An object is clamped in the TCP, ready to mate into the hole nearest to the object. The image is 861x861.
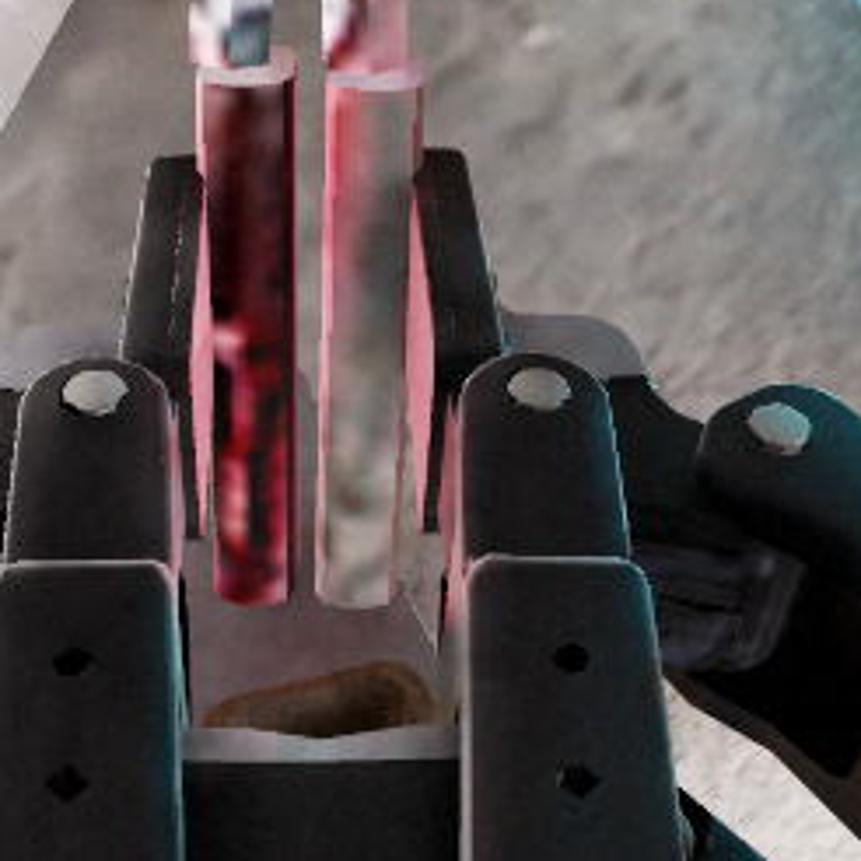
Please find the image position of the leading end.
[306, 572]
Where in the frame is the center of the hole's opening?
[325, 738]
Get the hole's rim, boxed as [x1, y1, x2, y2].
[227, 675, 424, 804]
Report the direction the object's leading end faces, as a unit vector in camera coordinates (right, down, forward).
[0.00, 0.93, 0.37]
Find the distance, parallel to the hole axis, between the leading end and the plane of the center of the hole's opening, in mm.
16 mm
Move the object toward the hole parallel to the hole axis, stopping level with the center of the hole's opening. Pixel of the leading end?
[305, 648]
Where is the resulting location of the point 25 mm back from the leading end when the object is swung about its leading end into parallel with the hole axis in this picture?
[308, 425]
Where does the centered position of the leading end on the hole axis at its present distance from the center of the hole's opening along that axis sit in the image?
[328, 665]
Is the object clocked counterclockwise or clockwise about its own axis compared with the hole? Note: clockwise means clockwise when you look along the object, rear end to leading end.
clockwise
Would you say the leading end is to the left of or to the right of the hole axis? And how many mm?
3 mm left
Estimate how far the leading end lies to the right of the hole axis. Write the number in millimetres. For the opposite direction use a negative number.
-3
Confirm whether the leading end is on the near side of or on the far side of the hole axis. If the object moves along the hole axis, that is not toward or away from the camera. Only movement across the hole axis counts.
far side
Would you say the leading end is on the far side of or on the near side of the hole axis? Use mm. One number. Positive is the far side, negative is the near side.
14
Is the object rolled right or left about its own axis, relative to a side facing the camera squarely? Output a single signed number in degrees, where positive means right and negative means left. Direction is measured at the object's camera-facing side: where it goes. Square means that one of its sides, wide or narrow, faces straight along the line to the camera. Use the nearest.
0
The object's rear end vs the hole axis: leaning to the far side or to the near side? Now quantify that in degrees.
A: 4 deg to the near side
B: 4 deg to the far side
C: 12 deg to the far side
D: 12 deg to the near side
C
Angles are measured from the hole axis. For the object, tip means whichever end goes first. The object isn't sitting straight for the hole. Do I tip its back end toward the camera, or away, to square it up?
Toward
